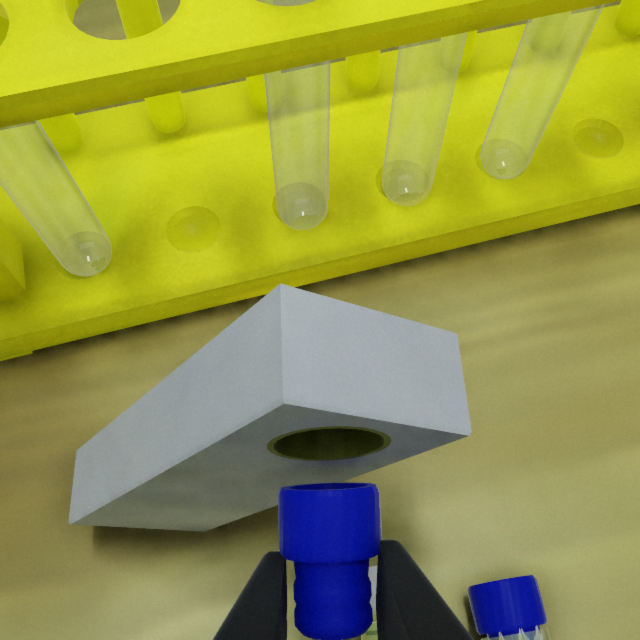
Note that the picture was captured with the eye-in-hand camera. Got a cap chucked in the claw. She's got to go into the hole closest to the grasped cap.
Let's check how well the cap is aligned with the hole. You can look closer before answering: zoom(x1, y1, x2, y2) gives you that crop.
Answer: zoom(230, 370, 500, 640)
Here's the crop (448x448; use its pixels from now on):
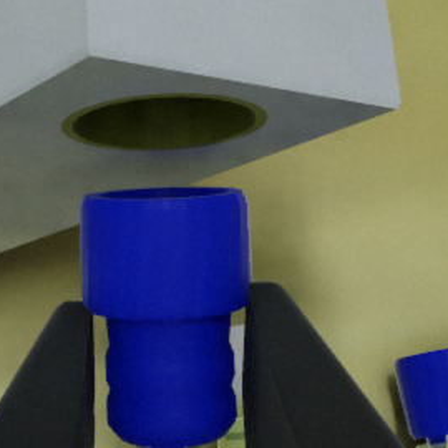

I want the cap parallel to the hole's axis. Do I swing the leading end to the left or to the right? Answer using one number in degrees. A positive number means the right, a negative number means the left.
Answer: -1

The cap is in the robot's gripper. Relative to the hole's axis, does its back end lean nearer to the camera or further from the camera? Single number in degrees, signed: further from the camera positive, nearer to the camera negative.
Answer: +16

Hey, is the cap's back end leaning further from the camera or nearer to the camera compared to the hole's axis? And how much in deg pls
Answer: 16 degrees further

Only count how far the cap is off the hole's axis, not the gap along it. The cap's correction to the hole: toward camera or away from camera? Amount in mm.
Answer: Toward camera, 5.7 mm.

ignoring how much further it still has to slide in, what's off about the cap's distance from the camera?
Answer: it's too far
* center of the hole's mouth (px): (164, 124)
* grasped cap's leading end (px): (163, 193)
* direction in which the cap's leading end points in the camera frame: [-0.04, -0.99, 0.17]
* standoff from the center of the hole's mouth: 5.1 mm
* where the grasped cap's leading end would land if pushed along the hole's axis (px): (160, 140)
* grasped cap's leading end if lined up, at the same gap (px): (167, 179)
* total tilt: 16 degrees
